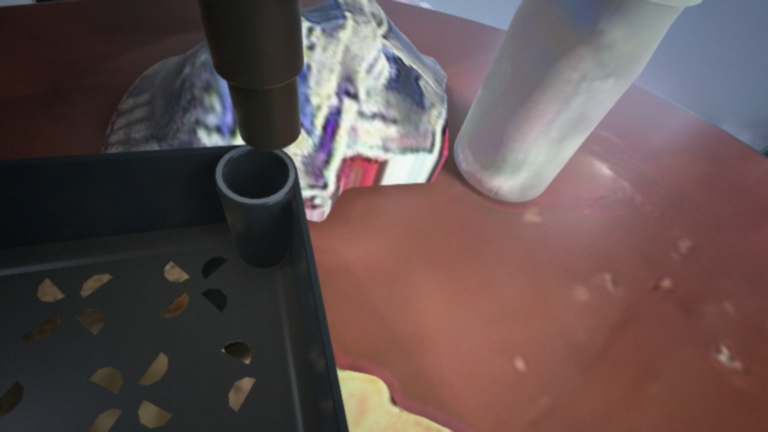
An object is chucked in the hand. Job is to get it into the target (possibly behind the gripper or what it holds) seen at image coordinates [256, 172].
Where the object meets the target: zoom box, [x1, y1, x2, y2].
[130, 0, 390, 260]
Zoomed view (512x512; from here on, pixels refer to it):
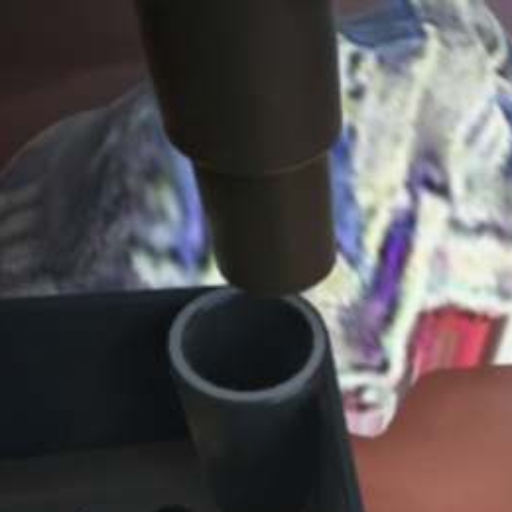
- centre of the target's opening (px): [248, 339]
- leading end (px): [277, 259]
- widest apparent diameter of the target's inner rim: 126 px
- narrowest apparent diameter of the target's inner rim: 94 px
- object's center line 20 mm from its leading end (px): [251, 96]
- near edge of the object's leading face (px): [281, 300]
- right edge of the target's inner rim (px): [311, 336]
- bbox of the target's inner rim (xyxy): [184, 294, 310, 389]
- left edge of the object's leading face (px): [216, 263]
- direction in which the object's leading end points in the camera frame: [-0.10, 0.60, 0.79]
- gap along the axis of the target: 5.7 mm
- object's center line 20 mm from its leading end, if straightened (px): [268, 106]
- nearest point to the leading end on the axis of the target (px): [244, 306]
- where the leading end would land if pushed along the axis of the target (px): [279, 292]
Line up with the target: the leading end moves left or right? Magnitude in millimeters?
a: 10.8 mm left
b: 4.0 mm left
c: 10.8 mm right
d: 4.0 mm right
b
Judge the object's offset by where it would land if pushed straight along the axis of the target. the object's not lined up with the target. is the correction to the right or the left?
to the left
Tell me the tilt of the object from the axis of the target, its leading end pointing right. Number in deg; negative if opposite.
4
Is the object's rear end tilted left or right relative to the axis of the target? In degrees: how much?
left, 4°
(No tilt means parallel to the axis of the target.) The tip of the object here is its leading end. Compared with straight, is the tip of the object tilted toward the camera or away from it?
The tip is tilted 5° toward the camera.
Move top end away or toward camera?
toward
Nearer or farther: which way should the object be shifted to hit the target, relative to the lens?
Nearer
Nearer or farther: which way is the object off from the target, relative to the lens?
Farther
